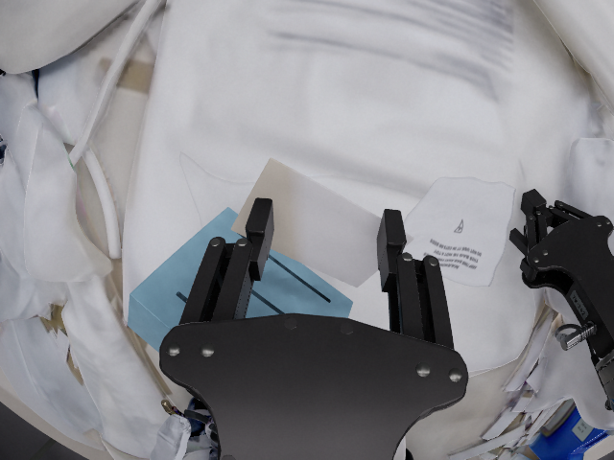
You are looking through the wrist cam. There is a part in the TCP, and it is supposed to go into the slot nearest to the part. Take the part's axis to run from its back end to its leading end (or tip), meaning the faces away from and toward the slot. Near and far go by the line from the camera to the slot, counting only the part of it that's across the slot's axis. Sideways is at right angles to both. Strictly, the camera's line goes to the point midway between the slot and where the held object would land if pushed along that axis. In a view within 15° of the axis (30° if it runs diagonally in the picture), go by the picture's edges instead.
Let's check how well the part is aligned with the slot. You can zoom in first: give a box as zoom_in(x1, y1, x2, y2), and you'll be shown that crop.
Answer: zoom_in(170, 120, 400, 350)
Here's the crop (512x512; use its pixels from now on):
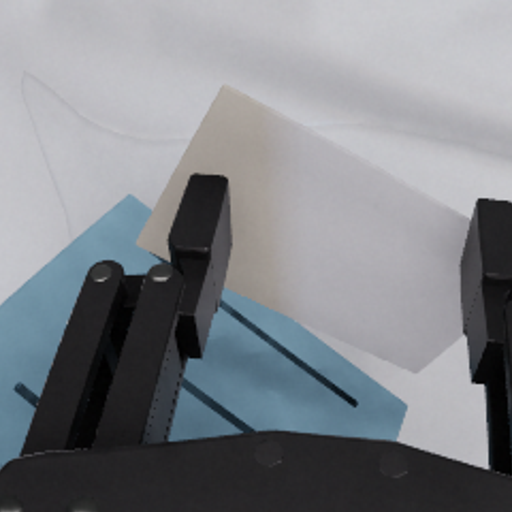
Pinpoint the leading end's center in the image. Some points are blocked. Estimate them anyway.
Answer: [284, 314]
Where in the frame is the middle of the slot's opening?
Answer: [206, 399]
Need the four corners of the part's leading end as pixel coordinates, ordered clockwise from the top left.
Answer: [137, 243], [415, 370], [415, 374], [136, 246]
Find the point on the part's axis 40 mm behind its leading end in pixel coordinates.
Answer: [386, 197]
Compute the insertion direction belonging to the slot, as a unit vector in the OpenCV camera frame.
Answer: [-0.51, 0.61, 0.61]
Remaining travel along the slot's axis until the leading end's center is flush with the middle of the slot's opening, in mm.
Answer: 34 mm
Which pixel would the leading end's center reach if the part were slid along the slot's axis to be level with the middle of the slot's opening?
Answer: [220, 385]
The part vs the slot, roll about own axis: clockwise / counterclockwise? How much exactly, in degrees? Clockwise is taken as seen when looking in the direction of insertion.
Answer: counterclockwise, 17°
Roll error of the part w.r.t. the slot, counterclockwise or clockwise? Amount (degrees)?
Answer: counterclockwise, 17°
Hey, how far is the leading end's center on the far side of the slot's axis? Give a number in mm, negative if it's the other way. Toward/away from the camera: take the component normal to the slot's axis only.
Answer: 7
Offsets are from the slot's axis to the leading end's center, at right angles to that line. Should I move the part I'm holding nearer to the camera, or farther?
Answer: I should move it nearer.
